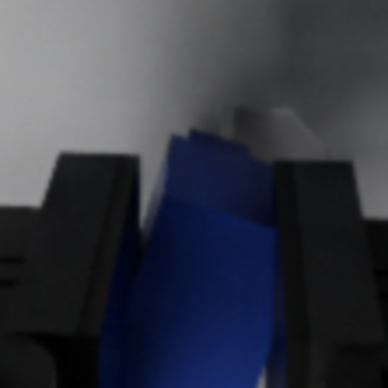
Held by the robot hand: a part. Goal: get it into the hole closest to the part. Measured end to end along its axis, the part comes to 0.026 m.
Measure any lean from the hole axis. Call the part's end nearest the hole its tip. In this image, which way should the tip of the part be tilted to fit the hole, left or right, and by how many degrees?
Right, 6 degrees
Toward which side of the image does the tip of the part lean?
Left
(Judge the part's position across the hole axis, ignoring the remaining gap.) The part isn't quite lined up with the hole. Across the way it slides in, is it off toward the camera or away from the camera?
away
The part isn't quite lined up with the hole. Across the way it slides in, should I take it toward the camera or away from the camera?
toward
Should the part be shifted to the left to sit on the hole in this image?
No
